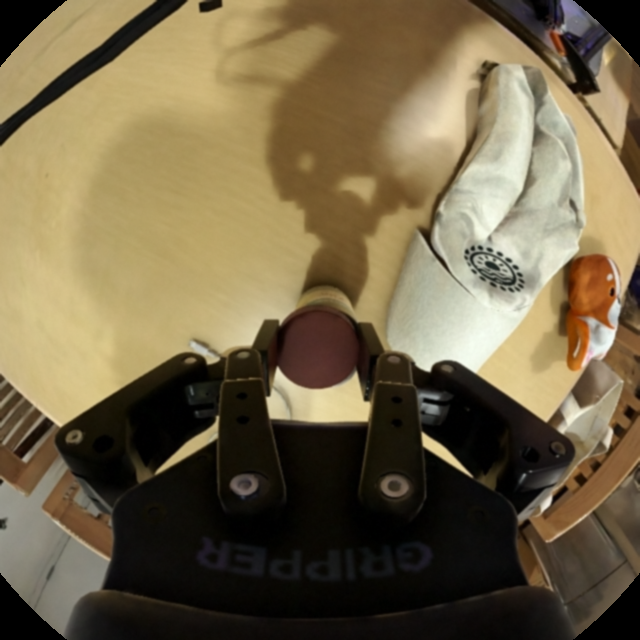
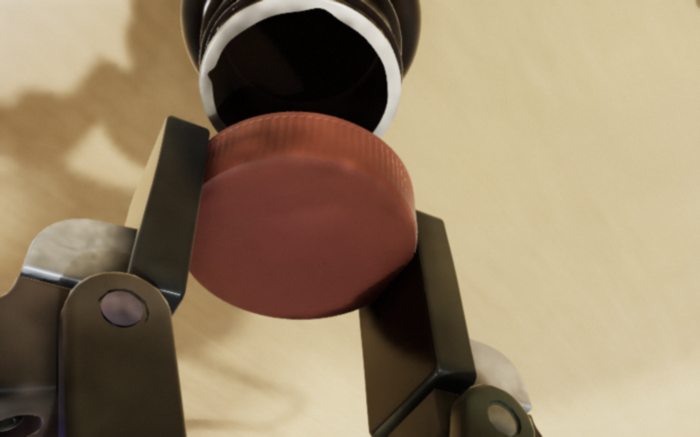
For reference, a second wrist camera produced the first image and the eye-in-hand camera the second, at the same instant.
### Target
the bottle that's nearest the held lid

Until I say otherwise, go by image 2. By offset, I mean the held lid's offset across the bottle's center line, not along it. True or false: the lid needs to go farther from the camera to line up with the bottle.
False

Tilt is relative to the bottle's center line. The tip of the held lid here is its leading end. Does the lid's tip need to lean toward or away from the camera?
It needs to lean away from the camera.

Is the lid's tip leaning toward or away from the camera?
It's leaning toward the camera.
